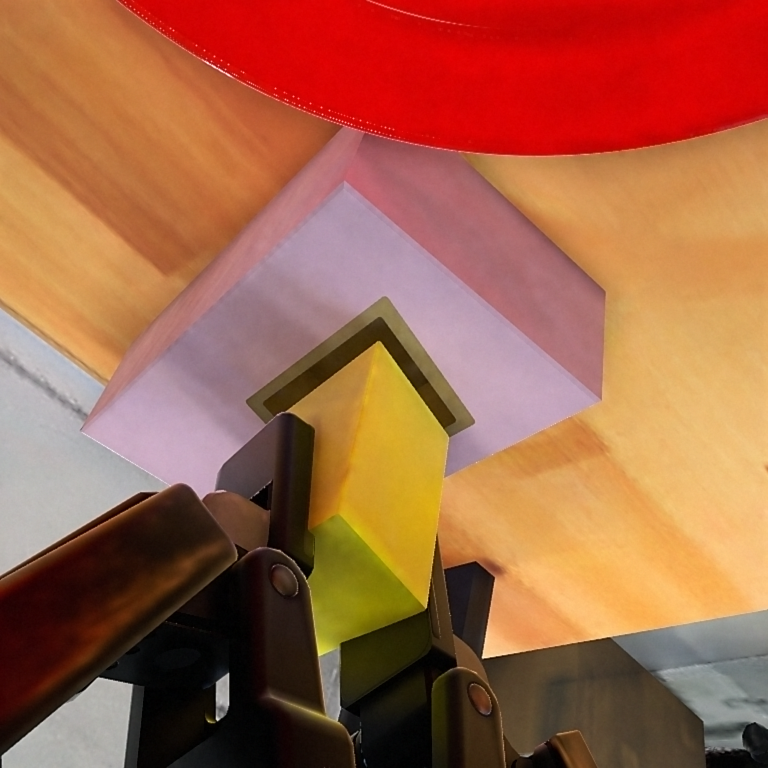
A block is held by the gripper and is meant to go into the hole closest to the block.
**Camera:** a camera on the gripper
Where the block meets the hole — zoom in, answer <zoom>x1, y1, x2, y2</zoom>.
<zoom>80, 170, 550, 640</zoom>
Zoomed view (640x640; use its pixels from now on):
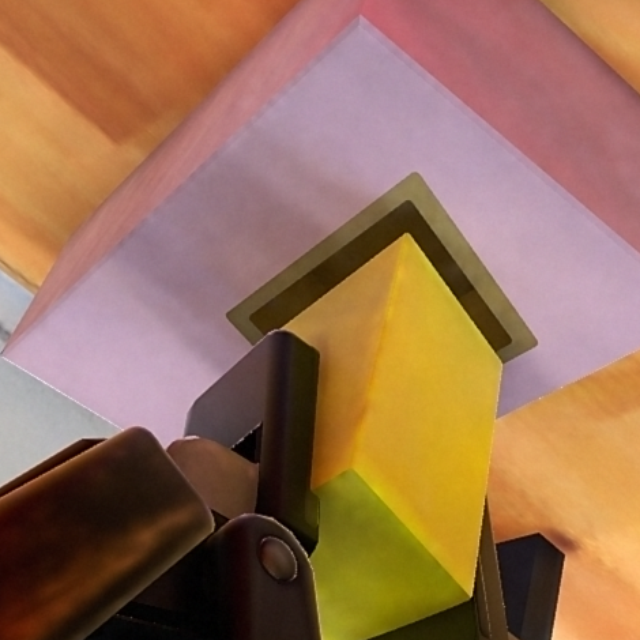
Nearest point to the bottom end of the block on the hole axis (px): [369, 354]
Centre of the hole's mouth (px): [377, 329]
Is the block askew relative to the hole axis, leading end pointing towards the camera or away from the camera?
Away
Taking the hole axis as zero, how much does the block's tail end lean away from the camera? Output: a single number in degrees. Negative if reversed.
-3.2
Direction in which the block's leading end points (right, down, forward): [0.15, -0.70, 0.70]
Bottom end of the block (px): [373, 357]
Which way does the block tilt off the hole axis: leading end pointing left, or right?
Left
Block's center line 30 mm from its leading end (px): [332, 524]
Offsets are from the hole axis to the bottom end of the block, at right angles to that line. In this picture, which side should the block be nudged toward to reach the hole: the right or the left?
It should be nudged toward the left.
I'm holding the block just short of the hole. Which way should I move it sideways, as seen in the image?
Left.
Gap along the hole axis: 5.0 mm
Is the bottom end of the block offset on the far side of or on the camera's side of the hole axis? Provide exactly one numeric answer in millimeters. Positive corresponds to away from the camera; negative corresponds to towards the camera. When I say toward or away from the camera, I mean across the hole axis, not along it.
0.6
